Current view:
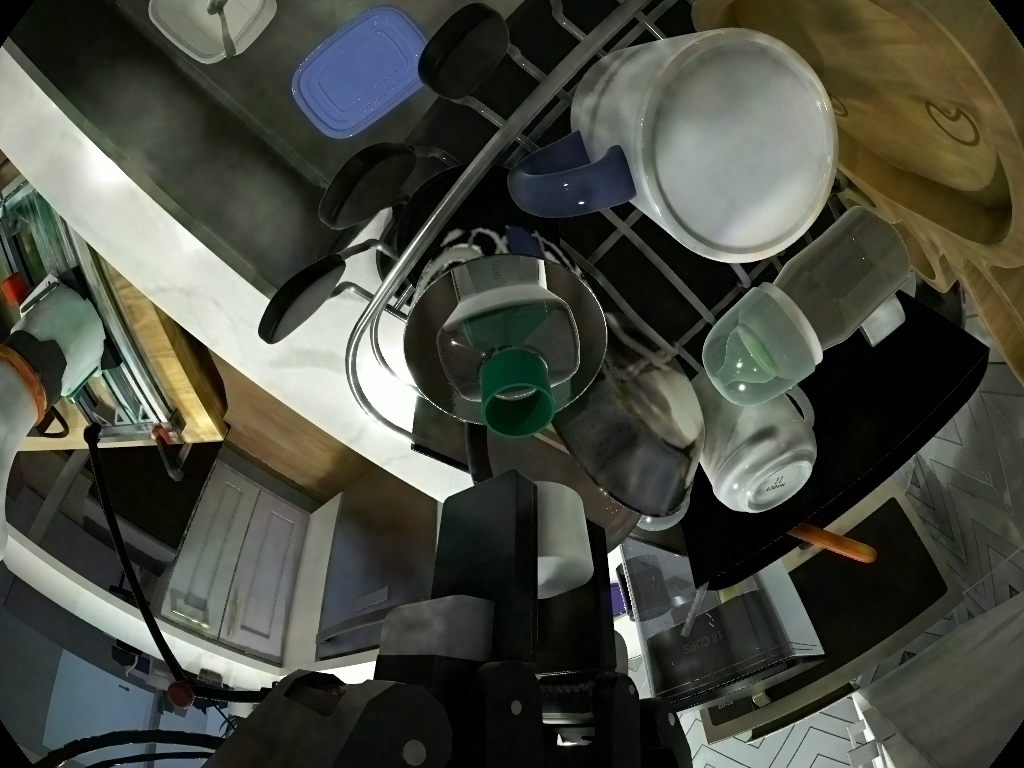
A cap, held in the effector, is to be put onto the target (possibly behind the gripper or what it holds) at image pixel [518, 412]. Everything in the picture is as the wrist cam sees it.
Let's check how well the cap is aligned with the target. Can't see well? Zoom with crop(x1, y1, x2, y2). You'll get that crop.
crop(350, 350, 680, 680)
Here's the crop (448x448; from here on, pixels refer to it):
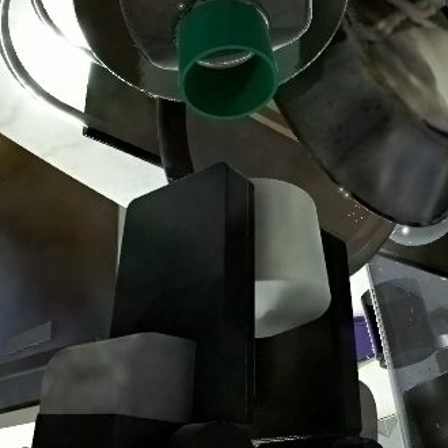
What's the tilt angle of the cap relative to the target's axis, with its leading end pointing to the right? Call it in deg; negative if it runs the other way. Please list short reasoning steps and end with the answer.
Leading end at (248, 218)
10 mm back along its center line: (253, 268)
If it were straight, that would be at (256, 268)
The difference has a component of 2.7 px to the left
At about 6.18 px/mm, that's 2.7 / 6.18 = 0.4 mm
Its rear end leans asin(0.4 / 10) = 2° that way, so its leading end points to the right
Answer: 2
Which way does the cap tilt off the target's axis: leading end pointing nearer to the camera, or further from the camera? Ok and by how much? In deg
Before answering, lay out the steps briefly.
If it were straight, the cap would be seen about 57° from end-on
It's seen about 56° from end-on
Its rear end leans 57 - 56 = 1° nearer to the camera, so its leading end points further from the camera
Answer: Further, 1°
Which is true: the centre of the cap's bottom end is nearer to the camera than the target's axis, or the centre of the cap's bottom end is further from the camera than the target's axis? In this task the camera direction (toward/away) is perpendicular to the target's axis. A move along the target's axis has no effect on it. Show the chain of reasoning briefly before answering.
Leading end at (248, 218), target at (229, 84)
Gap along the axis ≈ 28.8 mm
Pushed straight on, it lands at (231, 102)
Its miss has a component of 17.9 px further from the camera
Scale that way ≈ 3.52 px/mm
Offset = 17.9 / 3.52 = 5.1 mm
Answer: Further
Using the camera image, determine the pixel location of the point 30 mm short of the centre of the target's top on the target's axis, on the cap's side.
(247, 207)
